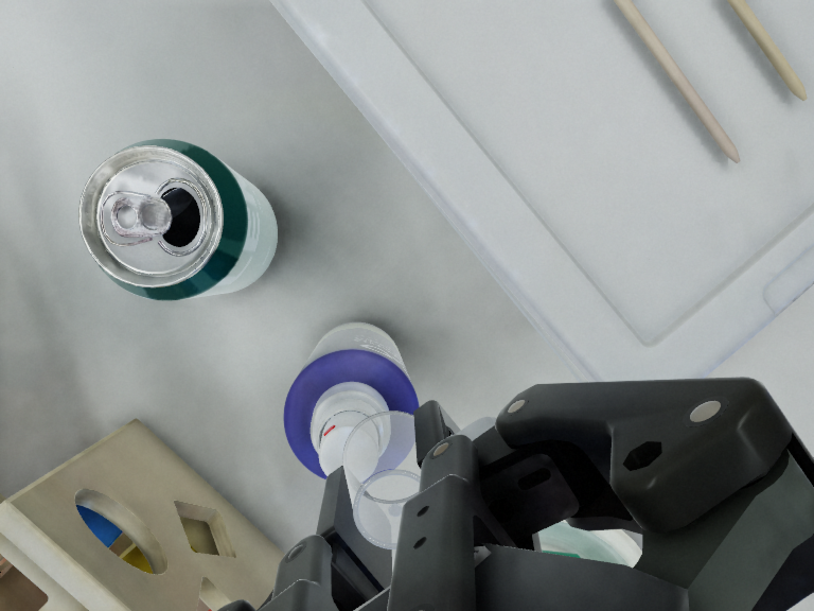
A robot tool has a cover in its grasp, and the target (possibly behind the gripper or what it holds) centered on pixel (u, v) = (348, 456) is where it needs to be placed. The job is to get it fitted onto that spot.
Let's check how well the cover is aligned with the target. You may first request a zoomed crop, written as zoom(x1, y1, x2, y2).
zoom(250, 300, 510, 560)
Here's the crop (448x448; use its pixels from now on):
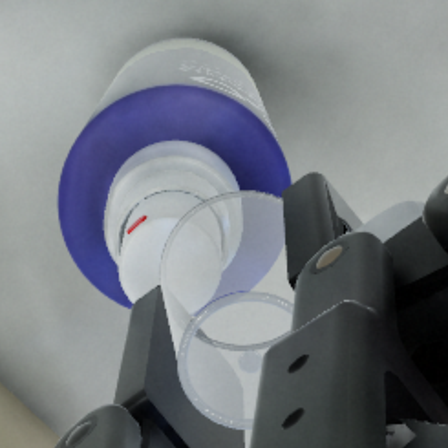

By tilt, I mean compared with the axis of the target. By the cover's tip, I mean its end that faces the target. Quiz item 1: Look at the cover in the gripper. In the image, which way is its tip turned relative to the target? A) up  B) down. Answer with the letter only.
A

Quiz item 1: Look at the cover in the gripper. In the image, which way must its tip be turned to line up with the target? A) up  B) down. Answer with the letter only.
B

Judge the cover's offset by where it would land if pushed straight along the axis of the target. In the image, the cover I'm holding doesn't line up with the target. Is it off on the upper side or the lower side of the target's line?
upper

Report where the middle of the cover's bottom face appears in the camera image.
(244, 270)

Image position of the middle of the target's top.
(170, 268)

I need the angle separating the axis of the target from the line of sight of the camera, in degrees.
15 deg

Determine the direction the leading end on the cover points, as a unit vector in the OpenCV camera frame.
[-0.05, -0.16, 0.99]

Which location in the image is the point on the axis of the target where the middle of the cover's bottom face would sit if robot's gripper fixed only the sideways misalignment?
(166, 301)

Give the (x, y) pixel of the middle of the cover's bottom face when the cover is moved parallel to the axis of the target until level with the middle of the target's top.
(240, 241)
